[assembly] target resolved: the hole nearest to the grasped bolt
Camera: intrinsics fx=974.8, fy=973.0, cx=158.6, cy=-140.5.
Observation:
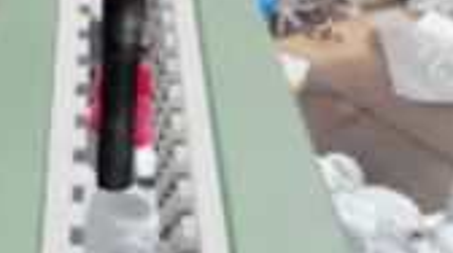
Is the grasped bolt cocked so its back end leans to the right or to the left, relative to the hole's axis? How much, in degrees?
8.3° left
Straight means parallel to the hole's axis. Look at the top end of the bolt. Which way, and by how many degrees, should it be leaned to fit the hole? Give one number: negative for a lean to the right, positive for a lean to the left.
-8.3°
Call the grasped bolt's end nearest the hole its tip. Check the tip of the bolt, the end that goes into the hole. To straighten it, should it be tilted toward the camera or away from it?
Toward the camera
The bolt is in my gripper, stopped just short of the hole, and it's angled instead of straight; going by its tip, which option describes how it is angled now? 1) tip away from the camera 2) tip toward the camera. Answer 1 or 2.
1
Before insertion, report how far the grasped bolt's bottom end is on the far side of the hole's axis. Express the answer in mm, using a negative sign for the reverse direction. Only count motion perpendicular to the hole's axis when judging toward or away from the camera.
2
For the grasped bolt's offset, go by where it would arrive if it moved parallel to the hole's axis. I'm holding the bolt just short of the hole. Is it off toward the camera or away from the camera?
It's off away from the camera.
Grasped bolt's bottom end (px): (113, 186)
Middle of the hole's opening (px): (128, 204)
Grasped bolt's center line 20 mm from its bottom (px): (119, 77)
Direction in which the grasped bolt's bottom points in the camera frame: [-0.06, 0.91, 0.42]
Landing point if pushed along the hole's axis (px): (111, 193)
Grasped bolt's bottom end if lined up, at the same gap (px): (130, 197)
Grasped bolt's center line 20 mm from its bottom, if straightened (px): (144, 65)
